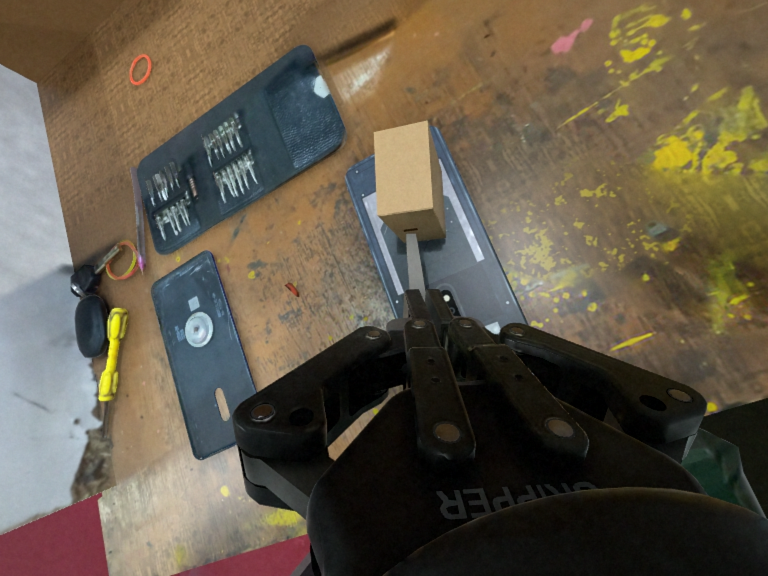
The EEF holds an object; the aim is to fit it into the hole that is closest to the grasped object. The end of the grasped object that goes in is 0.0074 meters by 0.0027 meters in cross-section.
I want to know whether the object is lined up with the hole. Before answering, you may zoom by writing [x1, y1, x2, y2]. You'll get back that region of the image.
[370, 180, 470, 280]
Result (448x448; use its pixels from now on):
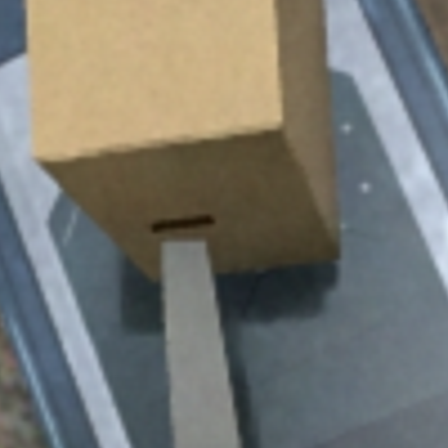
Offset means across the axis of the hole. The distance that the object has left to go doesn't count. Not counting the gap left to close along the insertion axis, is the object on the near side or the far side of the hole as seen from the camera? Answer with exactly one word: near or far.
near
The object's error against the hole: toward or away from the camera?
Toward
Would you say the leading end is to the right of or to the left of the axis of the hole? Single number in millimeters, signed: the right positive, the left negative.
0
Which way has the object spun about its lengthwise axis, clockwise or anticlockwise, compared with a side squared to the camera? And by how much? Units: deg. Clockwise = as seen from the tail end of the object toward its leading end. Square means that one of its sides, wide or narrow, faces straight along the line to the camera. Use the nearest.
Unclear from this view: probably between 31° clockwise and 7° anticlockwise. I'd look again from closer, or from another side.
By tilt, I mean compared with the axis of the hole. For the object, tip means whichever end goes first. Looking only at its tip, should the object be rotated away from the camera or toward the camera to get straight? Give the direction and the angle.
Toward the camera, 23°
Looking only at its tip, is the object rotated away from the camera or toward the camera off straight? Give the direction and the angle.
Away from the camera, 23°
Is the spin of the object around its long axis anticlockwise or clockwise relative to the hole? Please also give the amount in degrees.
Unclear from this view: somewhere between 53° clockwise and 14° clockwise. I'd look again from closer, or from another side.
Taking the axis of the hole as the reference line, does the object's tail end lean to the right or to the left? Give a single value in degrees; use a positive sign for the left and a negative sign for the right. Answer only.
-3
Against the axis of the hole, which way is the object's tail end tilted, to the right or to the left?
right
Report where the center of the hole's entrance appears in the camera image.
(180, 224)
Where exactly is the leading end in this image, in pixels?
(183, 245)
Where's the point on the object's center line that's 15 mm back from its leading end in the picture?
(194, 335)
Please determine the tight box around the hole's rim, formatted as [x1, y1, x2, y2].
[143, 214, 216, 232]
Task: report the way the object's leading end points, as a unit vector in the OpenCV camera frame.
[-0.05, -0.86, 0.50]
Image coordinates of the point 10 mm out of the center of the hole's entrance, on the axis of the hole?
(183, 294)
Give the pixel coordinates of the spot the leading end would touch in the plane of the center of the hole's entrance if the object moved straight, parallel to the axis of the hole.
(181, 210)
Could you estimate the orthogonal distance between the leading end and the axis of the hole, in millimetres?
6
